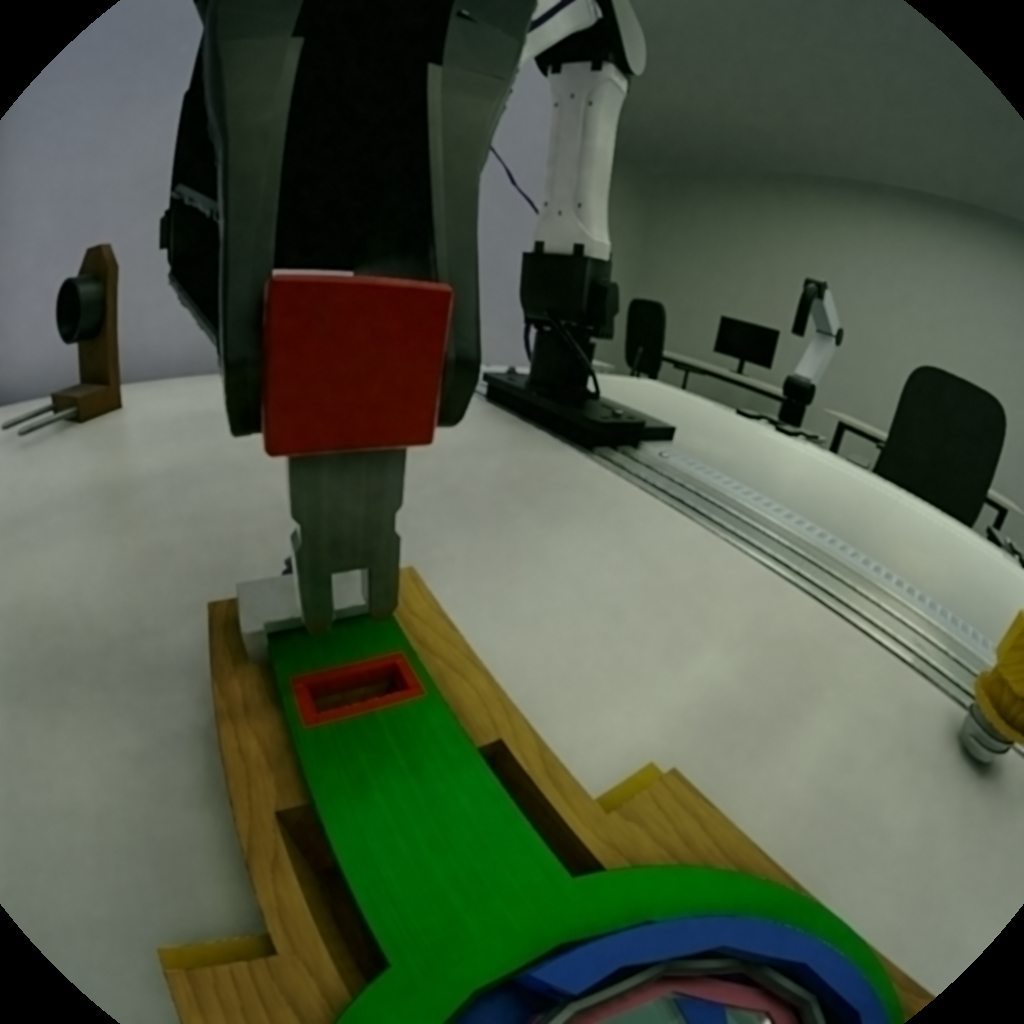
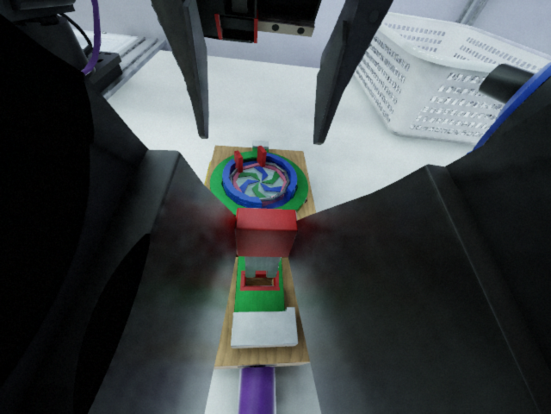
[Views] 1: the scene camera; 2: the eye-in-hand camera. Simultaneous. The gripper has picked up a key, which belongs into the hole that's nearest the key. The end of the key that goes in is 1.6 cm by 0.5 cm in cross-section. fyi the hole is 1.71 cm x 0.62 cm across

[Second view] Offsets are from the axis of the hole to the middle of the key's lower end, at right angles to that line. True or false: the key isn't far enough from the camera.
True
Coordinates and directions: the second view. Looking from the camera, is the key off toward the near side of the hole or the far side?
Near side
